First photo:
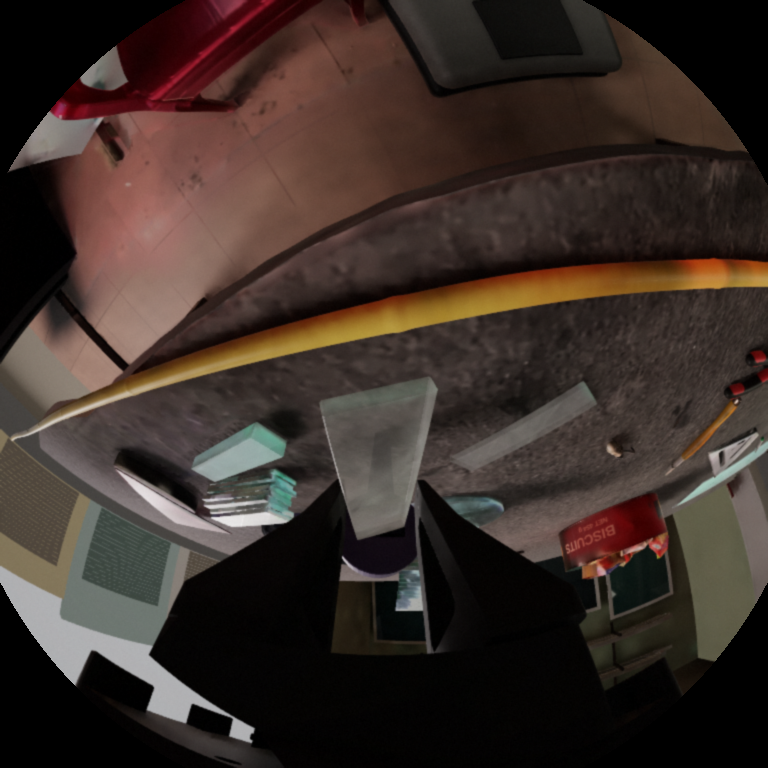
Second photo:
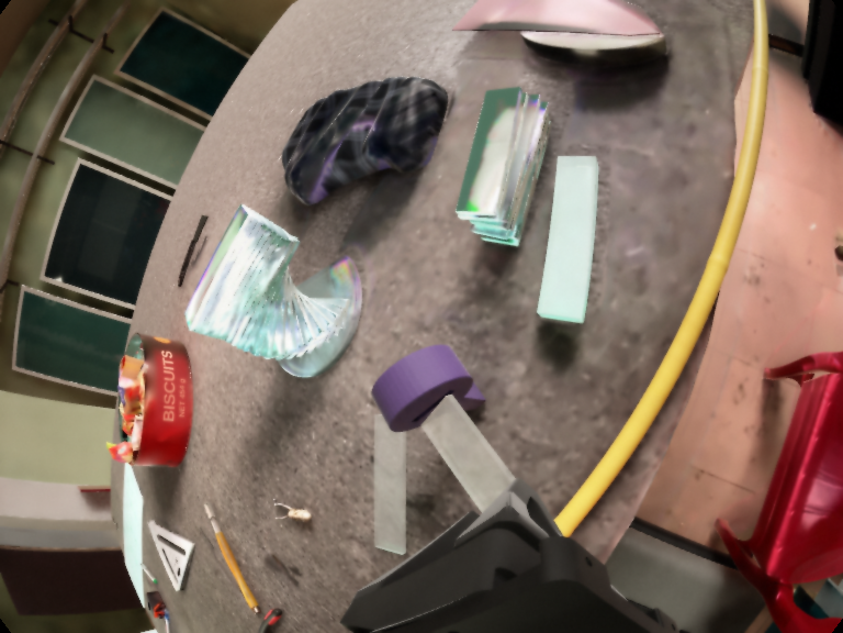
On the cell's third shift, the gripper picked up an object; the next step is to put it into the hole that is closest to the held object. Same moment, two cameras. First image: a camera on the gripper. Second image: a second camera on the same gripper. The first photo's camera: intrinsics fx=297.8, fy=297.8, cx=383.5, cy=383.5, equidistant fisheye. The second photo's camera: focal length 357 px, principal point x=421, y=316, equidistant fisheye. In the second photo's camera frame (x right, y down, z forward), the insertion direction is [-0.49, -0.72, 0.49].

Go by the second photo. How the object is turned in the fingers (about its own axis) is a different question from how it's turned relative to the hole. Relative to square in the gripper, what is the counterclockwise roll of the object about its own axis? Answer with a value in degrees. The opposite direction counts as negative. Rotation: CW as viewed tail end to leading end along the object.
17.6
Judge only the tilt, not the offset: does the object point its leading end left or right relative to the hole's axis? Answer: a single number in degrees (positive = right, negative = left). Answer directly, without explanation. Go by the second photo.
-3.1
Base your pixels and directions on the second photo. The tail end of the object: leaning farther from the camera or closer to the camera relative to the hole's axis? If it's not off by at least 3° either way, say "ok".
ok
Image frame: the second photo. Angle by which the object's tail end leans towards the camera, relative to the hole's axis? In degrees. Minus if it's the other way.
1.3
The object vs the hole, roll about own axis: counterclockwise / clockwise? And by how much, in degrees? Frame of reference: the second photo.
18.4° counterclockwise
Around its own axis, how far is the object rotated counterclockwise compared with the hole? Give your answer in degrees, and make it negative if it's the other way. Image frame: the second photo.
18.4
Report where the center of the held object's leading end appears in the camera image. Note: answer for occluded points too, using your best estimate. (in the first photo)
x=379, y=530
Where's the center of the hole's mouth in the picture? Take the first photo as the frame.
x=379, y=531
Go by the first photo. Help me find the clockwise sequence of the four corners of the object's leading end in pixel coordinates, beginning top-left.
x=355, y=532, x=401, y=519, x=404, y=527, x=357, y=540
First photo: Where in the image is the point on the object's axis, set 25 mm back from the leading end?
x=379, y=517
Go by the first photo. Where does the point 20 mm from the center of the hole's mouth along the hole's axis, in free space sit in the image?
x=382, y=522
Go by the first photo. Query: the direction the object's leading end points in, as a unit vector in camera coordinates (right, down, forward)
[-0.01, 0.68, 0.73]
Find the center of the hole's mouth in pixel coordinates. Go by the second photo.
x=432, y=406
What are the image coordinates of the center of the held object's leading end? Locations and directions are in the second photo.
x=435, y=410
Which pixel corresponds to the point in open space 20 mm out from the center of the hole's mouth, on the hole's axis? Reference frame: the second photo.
x=452, y=437
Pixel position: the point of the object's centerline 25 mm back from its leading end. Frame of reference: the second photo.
x=462, y=447
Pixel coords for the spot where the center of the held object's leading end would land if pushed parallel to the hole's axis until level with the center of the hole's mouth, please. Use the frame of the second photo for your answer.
x=433, y=406
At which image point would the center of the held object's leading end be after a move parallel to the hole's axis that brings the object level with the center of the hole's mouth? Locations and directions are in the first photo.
x=379, y=531
